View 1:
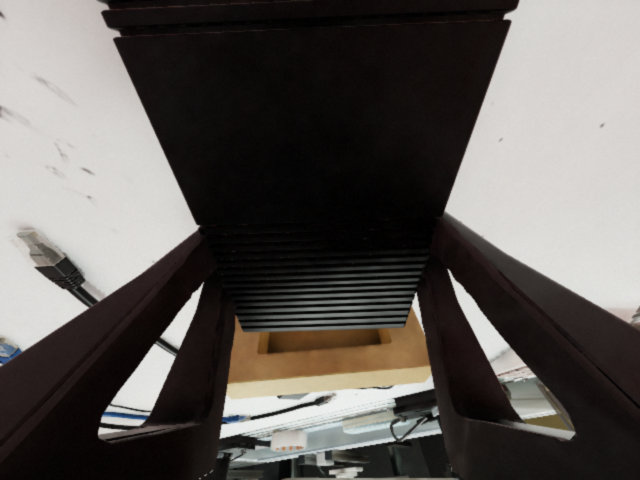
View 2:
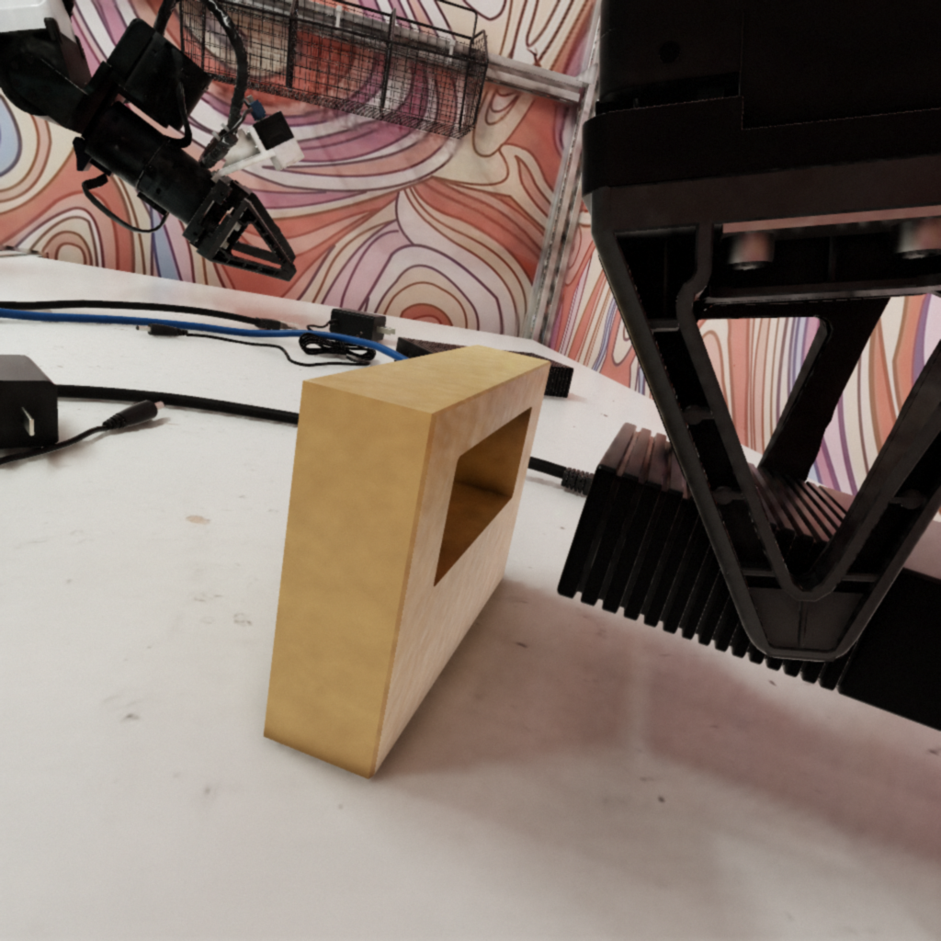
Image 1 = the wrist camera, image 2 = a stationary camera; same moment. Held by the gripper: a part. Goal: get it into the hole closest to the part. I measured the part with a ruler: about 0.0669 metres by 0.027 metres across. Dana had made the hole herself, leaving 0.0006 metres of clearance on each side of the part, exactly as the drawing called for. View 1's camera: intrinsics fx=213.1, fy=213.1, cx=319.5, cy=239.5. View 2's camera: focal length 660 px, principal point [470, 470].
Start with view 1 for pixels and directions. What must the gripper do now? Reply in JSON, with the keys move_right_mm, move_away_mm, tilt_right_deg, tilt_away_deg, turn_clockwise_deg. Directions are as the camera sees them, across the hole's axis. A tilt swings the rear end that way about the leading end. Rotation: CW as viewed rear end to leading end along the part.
{"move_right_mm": -0.4, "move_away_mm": 4.5, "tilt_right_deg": -1, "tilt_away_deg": -3, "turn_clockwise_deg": -3}

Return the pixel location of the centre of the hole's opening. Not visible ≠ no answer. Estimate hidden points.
[323, 322]

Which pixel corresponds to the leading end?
[322, 304]

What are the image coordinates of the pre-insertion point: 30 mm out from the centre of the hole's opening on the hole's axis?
[320, 288]

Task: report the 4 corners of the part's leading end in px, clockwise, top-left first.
[256, 284], [387, 280], [405, 329], [241, 334]

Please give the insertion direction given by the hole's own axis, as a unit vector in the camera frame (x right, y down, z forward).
[0.04, 0.76, 0.64]

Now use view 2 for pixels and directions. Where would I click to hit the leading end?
[593, 491]

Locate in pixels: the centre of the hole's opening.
[491, 481]

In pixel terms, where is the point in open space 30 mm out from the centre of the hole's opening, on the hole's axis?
[612, 515]

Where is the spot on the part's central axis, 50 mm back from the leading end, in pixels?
[816, 565]

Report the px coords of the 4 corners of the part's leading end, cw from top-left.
[622, 419], [592, 509], [551, 594], [593, 462]

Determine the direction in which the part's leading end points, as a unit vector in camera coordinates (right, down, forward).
[-0.92, -0.31, 0.23]

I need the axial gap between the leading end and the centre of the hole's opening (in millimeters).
24.3 mm

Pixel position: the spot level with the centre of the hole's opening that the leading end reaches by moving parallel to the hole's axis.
[494, 464]

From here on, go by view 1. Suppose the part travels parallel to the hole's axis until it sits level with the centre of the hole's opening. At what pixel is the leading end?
[324, 330]
